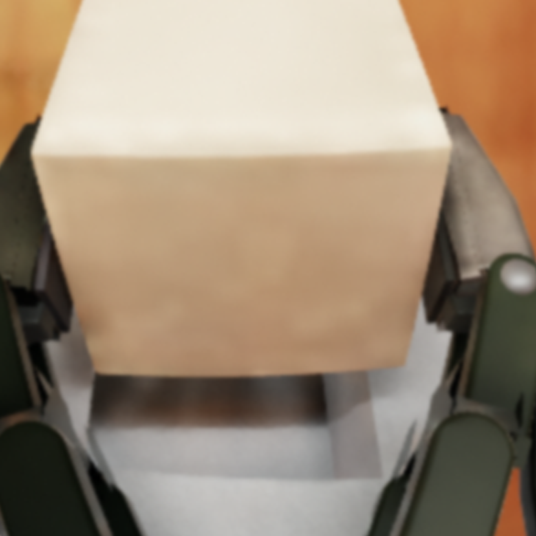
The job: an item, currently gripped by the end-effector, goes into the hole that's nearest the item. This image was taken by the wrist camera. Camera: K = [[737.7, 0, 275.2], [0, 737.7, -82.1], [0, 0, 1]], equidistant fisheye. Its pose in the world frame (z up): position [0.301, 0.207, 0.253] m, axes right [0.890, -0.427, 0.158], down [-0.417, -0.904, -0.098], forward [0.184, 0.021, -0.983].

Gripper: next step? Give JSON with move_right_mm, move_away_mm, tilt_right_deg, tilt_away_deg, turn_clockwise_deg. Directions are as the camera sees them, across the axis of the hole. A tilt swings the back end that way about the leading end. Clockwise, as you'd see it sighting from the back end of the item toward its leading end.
{"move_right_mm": 4.1, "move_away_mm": -12.2, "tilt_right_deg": 13, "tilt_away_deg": 1, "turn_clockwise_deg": -1}
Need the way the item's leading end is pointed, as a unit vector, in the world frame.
[-0.31, -0.82, -0.49]
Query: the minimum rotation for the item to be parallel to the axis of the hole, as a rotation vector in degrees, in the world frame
[6, 4, -10]
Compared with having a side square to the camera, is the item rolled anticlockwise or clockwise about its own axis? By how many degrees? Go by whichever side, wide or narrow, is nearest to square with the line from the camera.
0°
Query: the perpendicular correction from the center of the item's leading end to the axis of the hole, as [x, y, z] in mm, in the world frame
[-3.6, -6.1, 10.8]
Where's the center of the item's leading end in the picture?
(247, 254)
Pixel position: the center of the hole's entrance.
(234, 345)
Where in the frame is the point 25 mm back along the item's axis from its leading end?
(244, 172)
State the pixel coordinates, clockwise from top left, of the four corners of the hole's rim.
(112, 218), (347, 244), (383, 478), (83, 464)
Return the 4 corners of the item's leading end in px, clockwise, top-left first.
(128, 157), (361, 152), (405, 367), (95, 375)
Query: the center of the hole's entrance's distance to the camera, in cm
17.2 cm
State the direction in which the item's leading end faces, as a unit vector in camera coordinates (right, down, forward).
[0.00, 0.91, 0.41]
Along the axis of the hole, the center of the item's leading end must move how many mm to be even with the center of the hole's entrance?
18.5 mm
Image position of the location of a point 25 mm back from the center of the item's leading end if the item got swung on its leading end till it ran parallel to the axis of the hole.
(272, 178)
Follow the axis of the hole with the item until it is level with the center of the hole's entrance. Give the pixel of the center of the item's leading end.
(231, 299)
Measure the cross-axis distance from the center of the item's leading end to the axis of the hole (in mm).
12.9 mm
